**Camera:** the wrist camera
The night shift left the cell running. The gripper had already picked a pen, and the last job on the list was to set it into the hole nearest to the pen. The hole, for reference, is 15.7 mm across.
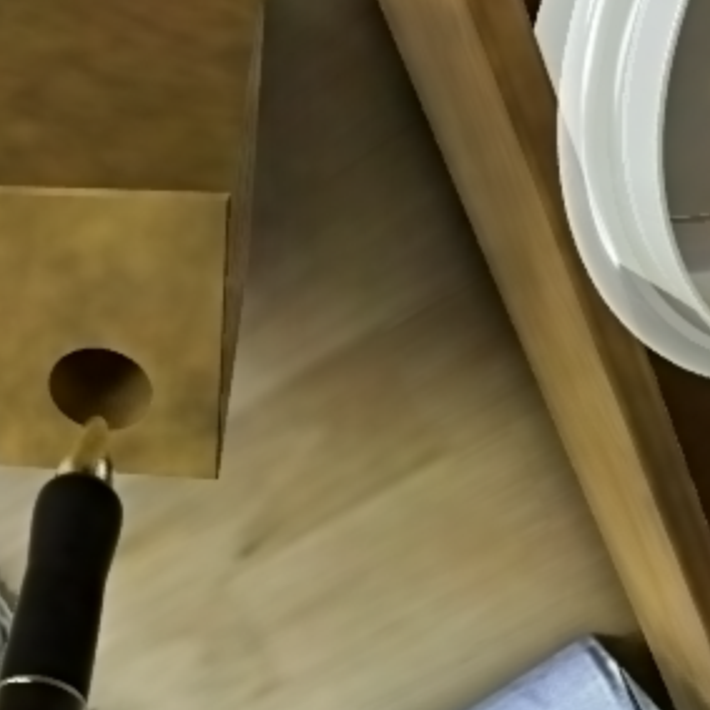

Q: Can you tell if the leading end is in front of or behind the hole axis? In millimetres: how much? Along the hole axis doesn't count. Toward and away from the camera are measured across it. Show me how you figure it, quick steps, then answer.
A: Leading end at [96, 422], hole at [100, 390]
Gap along the axis ≈ 11.0 mm
Pushed straight in, it lands at [108, 366]
Its miss has a component of 25.5 px toward the viewer
Scale that way ≈ 5.25 px/mm
Offset = 25.5 / 5.25 = 4.9 mm
Final answer: In front, 4.9 mm
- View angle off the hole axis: 44 degrees
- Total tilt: 0 degrees
